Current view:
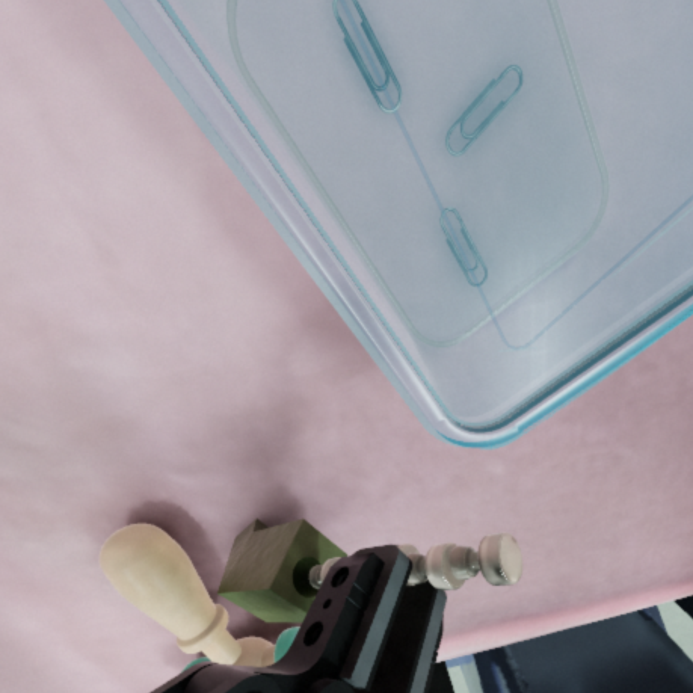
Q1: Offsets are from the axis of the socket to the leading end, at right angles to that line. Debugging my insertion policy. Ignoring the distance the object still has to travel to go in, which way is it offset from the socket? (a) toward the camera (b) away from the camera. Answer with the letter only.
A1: b
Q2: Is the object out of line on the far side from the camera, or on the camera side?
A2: On the far side from the camera, 1.8 mm.
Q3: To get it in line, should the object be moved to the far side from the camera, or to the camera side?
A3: To the camera side, 1.8 mm.
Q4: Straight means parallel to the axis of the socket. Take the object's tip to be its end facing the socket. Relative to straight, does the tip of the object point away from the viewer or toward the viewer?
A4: away
